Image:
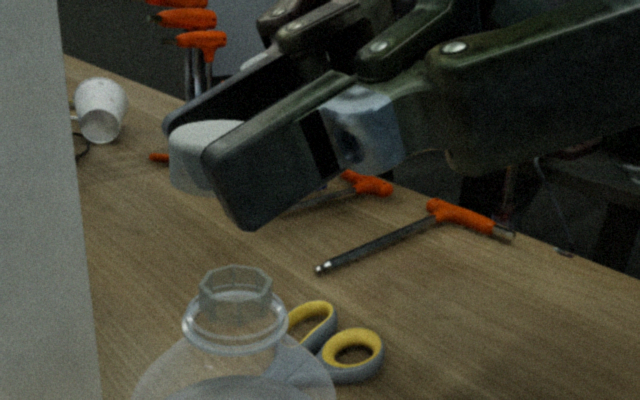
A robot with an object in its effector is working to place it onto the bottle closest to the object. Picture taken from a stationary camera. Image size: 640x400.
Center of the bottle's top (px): (236, 282)
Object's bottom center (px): (223, 177)
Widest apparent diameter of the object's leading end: 106 px
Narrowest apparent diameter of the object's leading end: 38 px
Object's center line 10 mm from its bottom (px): (223, 138)
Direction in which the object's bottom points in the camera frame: [-0.06, 0.92, 0.40]
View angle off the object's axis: 69°
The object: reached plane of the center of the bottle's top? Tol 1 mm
No
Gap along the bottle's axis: 33 mm
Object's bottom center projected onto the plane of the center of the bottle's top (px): (224, 292)
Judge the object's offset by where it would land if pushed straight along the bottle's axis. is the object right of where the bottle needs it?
no
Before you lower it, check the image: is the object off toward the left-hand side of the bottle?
Yes
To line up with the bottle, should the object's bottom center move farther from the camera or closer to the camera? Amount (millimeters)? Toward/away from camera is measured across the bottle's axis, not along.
5 mm farther
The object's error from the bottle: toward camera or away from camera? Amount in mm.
Toward camera, 5 mm.
